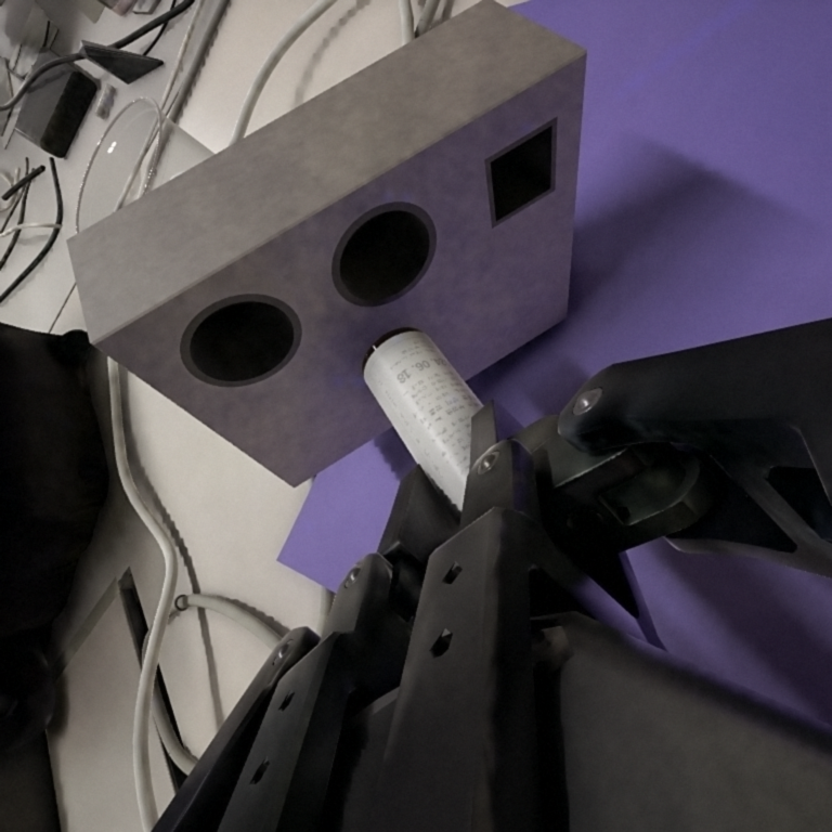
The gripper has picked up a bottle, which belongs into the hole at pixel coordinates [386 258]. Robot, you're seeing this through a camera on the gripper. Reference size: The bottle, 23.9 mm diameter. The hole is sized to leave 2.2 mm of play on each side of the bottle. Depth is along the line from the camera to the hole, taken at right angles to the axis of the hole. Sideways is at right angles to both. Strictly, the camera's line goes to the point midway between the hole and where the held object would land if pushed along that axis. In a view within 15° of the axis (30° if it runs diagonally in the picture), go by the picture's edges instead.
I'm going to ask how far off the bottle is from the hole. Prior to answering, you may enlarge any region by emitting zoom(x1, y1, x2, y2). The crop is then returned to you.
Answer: zoom(180, 110, 540, 470)
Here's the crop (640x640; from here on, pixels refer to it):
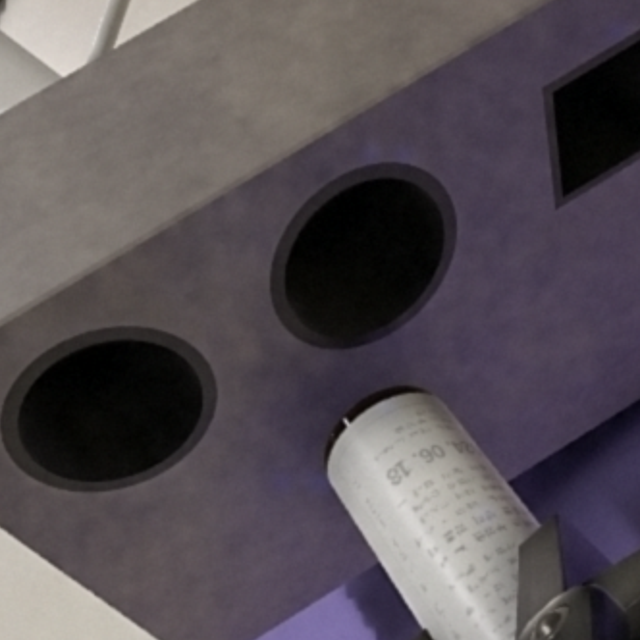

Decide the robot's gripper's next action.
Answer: Shift the bottle 15 mm to the right and 21 mm nearer to the camera. Then guide it straight in.

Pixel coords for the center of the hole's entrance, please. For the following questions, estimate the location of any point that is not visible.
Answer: (367, 263)

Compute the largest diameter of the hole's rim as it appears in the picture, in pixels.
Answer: 181 px

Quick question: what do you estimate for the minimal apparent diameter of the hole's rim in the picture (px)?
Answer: 134 px

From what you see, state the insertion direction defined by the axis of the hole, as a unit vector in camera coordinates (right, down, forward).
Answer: [-0.48, -0.72, 0.49]

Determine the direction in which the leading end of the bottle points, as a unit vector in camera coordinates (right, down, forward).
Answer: [-0.48, -0.71, 0.51]

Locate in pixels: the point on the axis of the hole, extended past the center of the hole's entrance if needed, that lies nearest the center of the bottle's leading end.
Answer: (403, 308)
